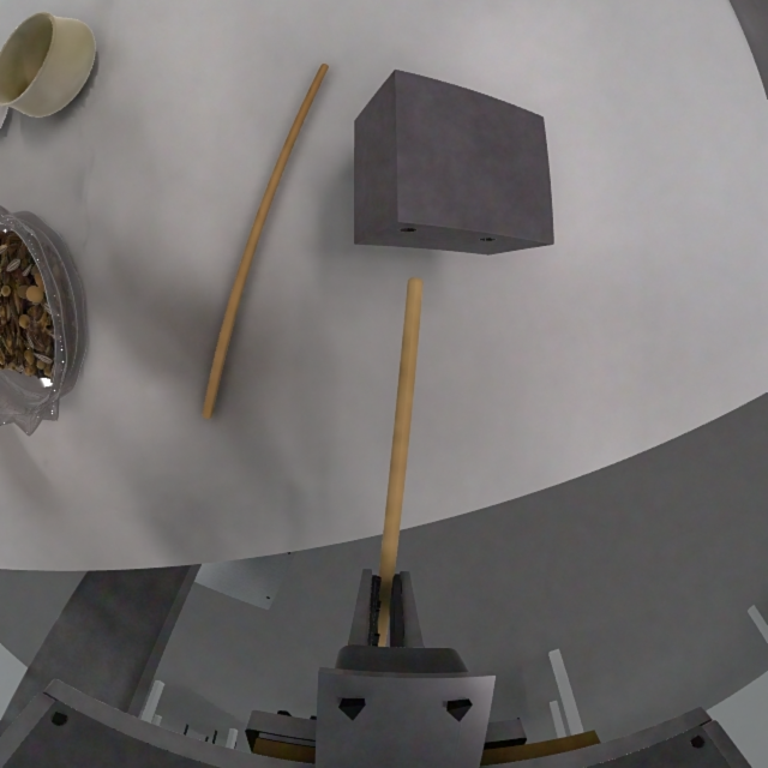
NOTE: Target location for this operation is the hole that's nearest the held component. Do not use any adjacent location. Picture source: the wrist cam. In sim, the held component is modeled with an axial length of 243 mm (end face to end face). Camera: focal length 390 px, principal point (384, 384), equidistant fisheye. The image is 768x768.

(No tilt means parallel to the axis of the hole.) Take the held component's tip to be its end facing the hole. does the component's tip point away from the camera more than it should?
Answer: no

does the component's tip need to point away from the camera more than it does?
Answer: yes

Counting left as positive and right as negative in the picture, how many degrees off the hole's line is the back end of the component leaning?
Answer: 5°

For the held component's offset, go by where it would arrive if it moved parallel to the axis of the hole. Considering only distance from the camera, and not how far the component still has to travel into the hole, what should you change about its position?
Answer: Move it farther from the camera

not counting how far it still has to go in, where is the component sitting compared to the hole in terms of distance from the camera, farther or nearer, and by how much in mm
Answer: nearer, 7 mm

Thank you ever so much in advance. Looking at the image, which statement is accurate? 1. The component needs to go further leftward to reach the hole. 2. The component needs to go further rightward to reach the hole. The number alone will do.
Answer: 1

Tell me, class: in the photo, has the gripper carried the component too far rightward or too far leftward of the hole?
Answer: It has carried it too far rightward.
